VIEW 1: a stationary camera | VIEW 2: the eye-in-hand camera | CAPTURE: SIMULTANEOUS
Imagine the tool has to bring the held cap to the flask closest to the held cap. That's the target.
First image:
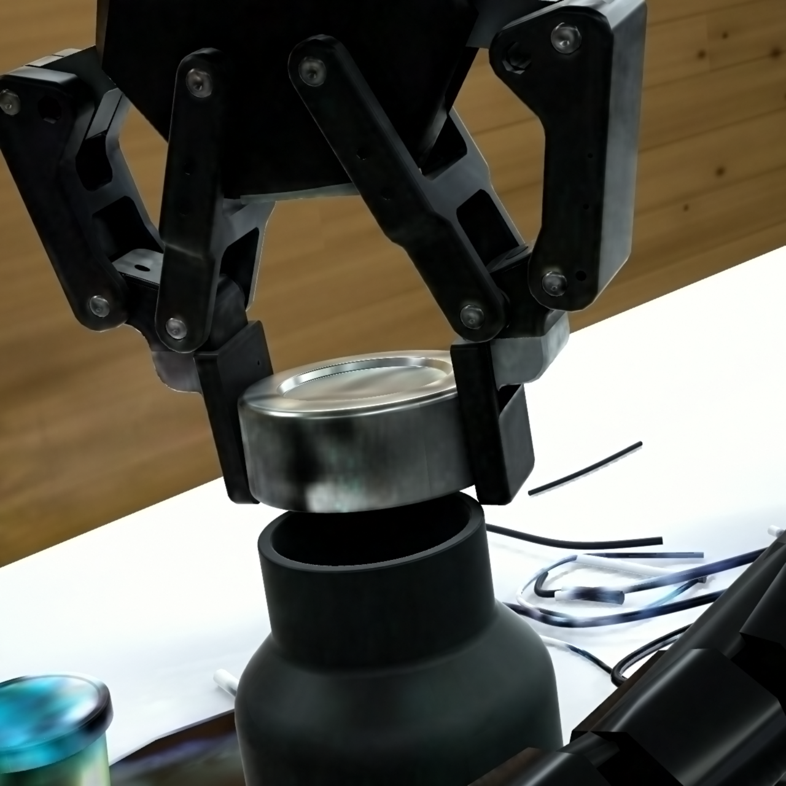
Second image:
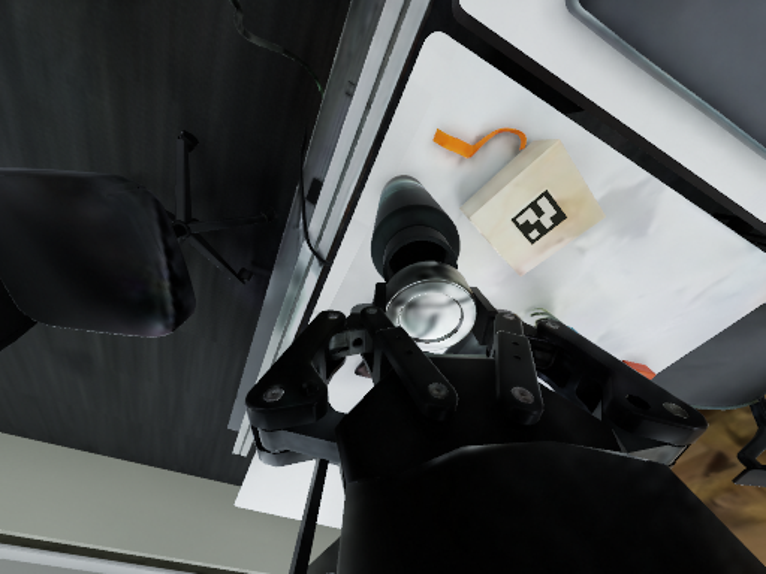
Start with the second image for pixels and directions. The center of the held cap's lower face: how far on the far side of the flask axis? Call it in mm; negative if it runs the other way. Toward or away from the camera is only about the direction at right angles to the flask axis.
18
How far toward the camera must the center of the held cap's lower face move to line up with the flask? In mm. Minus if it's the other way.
18
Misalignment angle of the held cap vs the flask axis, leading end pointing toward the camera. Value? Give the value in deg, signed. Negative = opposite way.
4
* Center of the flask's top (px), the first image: (370, 524)
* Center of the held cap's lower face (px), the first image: (376, 473)
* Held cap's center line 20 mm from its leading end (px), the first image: (365, 386)
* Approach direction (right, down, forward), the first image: [0.13, 0.95, 0.28]
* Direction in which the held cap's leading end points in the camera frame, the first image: [0.12, 0.97, 0.22]
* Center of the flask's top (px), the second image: (420, 271)
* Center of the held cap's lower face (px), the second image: (425, 298)
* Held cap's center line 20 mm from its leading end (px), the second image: (430, 317)
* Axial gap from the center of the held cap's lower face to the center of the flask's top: 5 mm
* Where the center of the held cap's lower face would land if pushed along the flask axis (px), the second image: (424, 294)
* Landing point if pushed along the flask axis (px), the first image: (379, 494)
